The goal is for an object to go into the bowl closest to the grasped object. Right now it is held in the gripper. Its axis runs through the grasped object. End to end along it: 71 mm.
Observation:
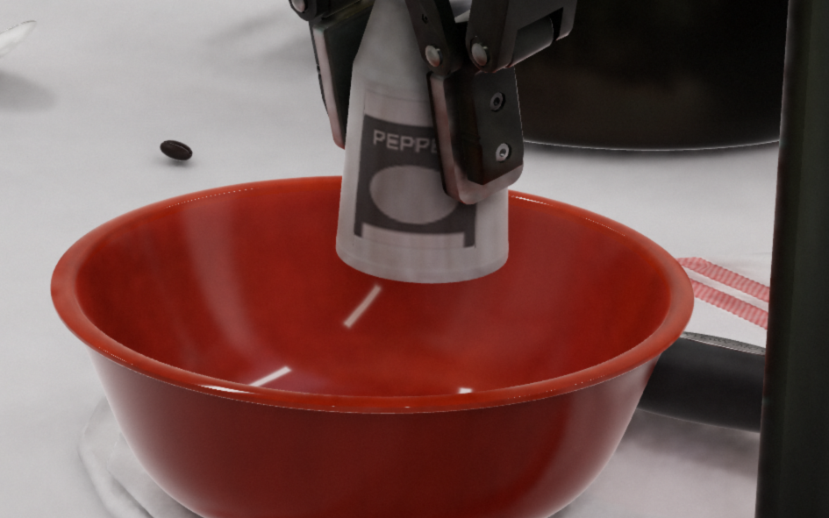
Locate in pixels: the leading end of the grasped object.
(422, 252)
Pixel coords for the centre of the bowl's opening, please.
(374, 279)
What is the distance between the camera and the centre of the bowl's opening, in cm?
83.9 cm
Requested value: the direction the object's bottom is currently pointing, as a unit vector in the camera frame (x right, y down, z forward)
[-0.06, 0.92, 0.38]
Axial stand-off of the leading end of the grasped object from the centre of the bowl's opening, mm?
4 mm
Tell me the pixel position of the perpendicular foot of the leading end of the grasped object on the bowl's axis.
(374, 264)
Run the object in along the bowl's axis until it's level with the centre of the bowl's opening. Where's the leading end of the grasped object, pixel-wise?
(421, 266)
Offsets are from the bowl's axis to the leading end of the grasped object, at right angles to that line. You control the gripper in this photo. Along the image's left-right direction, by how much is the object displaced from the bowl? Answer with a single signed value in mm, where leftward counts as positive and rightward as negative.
-12 mm
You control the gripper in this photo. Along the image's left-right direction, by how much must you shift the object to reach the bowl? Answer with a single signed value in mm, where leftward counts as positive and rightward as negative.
+12 mm
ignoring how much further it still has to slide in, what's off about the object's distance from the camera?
it's too far
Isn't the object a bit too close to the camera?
No
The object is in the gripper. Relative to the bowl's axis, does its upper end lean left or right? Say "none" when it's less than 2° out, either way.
none
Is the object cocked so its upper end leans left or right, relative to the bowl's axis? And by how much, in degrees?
right, 1°
